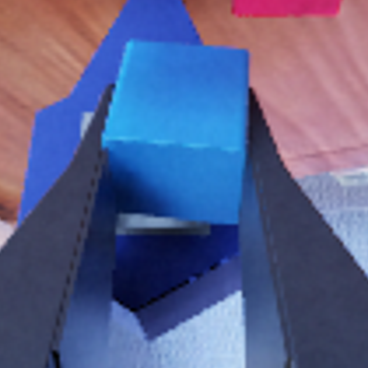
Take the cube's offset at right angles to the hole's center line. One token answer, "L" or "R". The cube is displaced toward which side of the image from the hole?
R
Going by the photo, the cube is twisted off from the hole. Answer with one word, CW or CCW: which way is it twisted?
CW
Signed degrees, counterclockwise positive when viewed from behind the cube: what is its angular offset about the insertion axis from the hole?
-5
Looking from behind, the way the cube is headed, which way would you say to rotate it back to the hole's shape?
Counterclockwise.
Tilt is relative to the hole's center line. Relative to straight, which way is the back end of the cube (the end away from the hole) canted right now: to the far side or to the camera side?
Far side
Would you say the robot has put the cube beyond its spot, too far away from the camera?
No
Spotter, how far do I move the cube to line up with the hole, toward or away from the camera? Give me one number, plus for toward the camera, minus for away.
-6 mm
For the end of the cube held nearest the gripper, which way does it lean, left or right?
right
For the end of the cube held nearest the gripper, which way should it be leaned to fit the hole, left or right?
left
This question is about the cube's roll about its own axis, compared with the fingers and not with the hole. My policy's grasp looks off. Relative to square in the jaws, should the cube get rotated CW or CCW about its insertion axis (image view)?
CCW
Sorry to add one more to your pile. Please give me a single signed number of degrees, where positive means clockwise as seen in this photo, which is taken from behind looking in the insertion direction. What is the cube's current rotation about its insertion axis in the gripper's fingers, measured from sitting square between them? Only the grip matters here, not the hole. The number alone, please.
6
